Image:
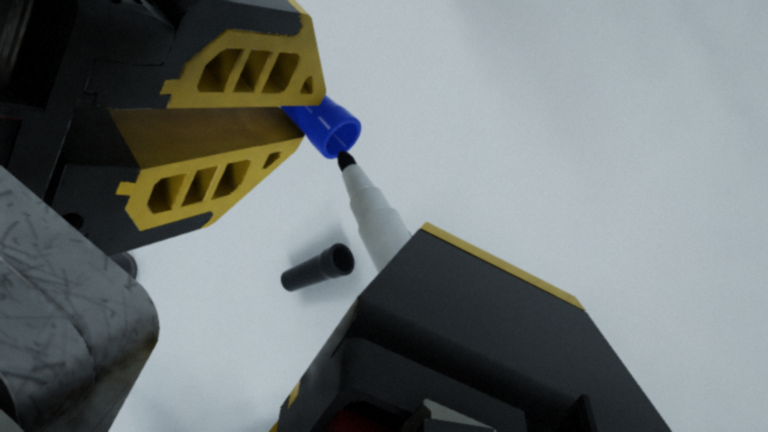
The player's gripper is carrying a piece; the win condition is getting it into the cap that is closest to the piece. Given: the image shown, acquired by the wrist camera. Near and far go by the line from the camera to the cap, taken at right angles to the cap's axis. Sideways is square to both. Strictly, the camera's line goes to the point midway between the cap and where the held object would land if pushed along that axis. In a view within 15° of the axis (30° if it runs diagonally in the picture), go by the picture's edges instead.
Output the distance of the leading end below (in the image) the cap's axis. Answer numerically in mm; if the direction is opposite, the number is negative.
+2.8
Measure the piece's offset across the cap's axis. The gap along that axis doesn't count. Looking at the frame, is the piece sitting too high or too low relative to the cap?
Too low
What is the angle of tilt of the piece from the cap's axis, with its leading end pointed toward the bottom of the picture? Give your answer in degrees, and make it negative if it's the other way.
-12
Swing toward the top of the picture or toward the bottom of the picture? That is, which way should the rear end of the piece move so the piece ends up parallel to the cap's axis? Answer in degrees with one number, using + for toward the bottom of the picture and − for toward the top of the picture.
-12
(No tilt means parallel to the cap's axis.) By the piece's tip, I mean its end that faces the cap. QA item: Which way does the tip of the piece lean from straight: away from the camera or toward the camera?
The tip leans 16° away from the camera.
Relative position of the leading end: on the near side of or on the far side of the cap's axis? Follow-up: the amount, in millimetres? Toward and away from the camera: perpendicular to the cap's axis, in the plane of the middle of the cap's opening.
Near side, 0.3 mm
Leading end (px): (341, 152)
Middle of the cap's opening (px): (342, 139)
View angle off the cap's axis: 58°
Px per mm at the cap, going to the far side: 2.0
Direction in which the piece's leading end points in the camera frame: [-0.36, -0.66, 0.66]
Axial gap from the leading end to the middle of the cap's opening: 2.8 mm
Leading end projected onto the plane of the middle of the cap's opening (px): (334, 146)
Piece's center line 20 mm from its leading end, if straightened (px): (388, 197)
